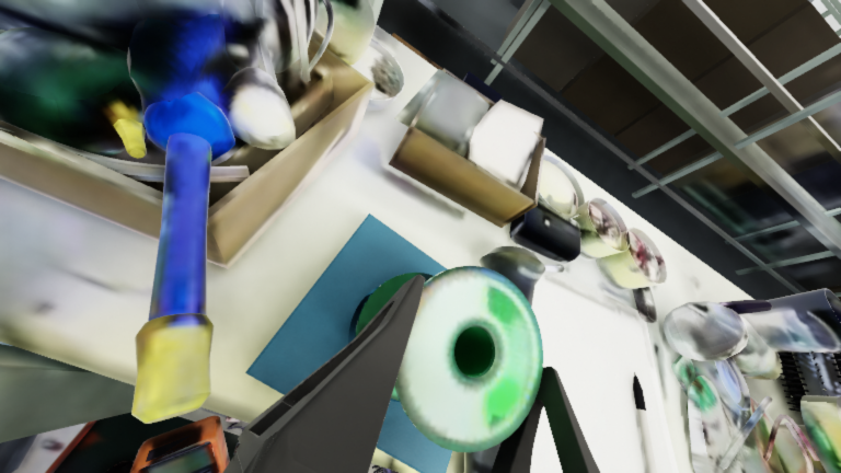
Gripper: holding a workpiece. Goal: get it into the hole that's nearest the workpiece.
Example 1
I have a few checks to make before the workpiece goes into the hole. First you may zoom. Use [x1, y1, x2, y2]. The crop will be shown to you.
[300, 210, 550, 460]
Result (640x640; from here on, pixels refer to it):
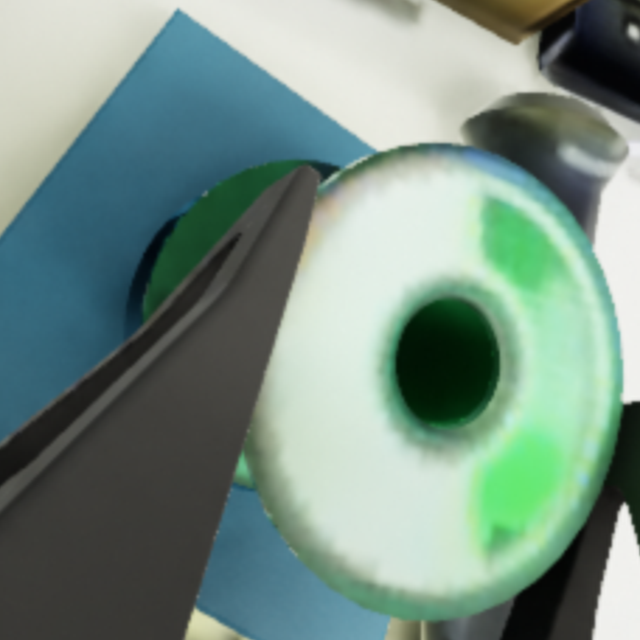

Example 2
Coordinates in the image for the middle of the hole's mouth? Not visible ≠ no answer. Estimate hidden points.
[271, 322]

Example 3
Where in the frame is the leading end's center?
[297, 315]

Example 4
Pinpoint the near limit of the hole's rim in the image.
[125, 360]

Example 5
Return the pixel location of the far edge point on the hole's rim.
[390, 292]

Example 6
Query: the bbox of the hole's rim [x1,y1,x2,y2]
[125, 181, 396, 492]

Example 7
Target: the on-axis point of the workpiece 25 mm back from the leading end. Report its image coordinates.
[337, 328]

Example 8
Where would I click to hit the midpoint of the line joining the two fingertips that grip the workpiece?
[465, 297]

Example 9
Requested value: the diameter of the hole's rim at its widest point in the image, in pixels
312

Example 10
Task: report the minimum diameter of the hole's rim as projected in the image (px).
271

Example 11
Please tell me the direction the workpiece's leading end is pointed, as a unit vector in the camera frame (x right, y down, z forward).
[-0.38, 0.20, 0.90]

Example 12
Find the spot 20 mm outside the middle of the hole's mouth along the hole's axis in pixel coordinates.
[301, 315]

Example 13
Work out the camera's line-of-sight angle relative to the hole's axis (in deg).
23.4

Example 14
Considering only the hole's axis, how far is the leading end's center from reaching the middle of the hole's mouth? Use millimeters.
16.0 mm

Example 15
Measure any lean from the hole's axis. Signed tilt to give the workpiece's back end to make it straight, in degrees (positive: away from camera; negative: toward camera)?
+6.0°

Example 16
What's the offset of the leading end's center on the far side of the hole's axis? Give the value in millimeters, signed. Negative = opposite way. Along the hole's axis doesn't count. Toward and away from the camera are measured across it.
0.7

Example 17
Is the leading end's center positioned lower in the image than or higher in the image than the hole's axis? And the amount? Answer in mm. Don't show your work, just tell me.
0.1 mm higher

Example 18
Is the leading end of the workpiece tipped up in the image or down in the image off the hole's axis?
up
